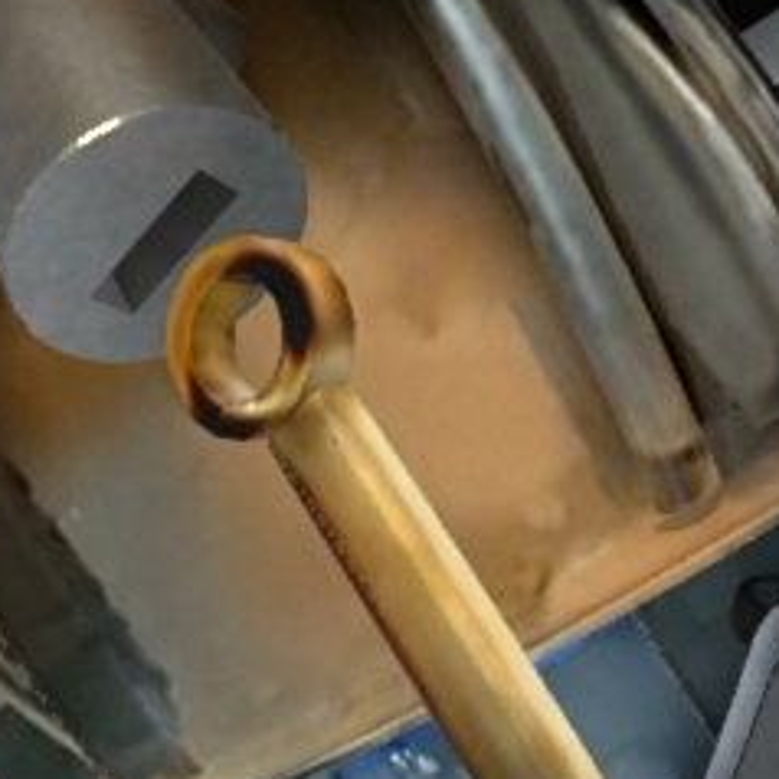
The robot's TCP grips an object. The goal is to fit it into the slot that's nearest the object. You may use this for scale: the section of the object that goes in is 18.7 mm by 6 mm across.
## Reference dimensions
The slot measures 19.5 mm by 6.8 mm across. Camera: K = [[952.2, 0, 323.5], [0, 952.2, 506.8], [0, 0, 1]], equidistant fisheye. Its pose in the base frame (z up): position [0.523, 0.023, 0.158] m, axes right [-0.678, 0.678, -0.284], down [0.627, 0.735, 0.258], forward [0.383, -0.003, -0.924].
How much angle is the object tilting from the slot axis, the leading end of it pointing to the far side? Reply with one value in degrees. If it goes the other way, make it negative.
-11
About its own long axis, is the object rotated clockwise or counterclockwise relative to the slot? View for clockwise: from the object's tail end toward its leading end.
Counterclockwise
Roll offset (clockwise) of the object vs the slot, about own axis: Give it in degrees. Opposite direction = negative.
-12
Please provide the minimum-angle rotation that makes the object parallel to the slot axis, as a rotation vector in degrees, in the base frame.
[11, -1, 2]
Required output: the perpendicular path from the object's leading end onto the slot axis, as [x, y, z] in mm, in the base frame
[5.3, 2.0, -3.3]
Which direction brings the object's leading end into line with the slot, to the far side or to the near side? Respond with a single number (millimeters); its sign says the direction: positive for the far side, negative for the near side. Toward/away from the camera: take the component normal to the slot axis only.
6
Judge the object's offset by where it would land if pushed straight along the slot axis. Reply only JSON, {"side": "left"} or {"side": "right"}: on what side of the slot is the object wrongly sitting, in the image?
{"side": "right"}
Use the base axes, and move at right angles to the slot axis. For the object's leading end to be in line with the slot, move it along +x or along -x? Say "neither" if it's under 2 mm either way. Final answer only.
+x
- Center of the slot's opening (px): (163, 245)
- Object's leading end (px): (211, 269)
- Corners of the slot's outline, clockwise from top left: (198, 168), (240, 193), (132, 315), (88, 298)
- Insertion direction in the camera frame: [-0.43, -0.76, 0.48]
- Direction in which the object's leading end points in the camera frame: [-0.50, -0.81, 0.31]
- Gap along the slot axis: 13 mm
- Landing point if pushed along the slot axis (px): (168, 197)
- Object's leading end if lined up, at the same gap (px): (204, 318)
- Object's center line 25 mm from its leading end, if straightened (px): (321, 456)
